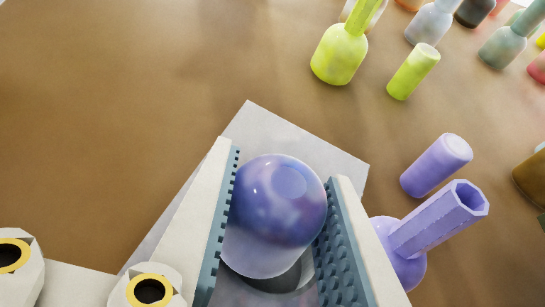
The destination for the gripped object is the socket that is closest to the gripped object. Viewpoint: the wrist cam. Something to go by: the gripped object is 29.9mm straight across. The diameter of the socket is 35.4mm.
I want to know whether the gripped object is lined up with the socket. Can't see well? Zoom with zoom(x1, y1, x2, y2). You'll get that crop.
zoom(90, 27, 370, 307)
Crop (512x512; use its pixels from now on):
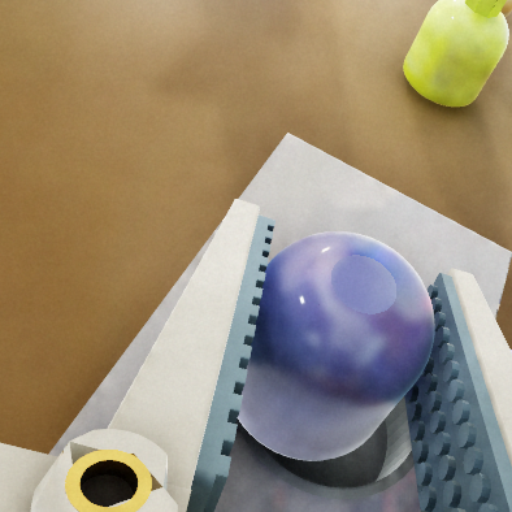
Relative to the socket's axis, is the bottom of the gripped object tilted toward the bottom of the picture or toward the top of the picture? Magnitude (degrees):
Down, 0.6°
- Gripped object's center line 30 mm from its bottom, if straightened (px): [361, 294]
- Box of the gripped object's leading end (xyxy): [223, 311, 380, 463]
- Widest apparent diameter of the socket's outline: 194 px
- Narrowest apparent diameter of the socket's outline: 168 px
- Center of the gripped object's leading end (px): [304, 381]
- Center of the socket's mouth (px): [334, 389]
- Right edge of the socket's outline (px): [421, 401]
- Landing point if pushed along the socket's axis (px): [301, 386]
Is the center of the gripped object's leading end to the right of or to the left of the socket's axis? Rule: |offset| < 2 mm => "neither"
Left
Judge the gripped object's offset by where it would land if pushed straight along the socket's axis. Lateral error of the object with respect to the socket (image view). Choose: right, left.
Left
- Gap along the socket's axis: 2.1 mm
